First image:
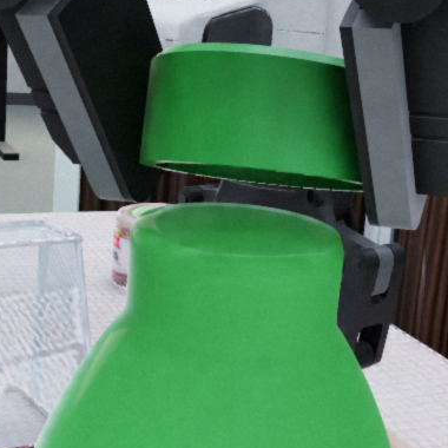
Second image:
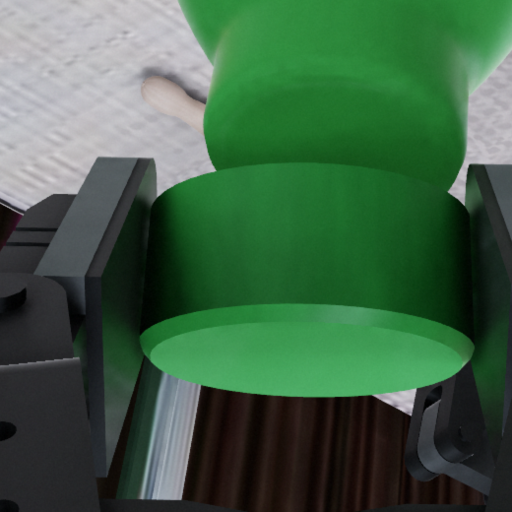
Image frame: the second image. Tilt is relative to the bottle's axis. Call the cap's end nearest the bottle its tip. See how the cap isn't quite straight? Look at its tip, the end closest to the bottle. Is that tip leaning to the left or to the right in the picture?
Left

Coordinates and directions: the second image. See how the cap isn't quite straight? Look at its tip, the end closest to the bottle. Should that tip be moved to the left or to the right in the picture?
Right

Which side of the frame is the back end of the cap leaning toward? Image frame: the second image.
Right

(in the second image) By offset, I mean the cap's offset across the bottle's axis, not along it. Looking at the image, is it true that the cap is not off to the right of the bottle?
Yes

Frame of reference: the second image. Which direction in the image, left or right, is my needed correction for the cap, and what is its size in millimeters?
Right, 1.7 mm

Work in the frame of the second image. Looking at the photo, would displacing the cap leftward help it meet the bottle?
No

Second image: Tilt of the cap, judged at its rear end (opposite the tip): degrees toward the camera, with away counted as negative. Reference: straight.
-14°

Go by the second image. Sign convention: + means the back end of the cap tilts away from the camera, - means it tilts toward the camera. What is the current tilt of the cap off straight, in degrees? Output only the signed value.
+14

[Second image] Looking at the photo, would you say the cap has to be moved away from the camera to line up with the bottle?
No

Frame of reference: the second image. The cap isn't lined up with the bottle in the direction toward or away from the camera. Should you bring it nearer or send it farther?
Nearer

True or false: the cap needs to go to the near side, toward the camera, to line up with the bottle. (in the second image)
True
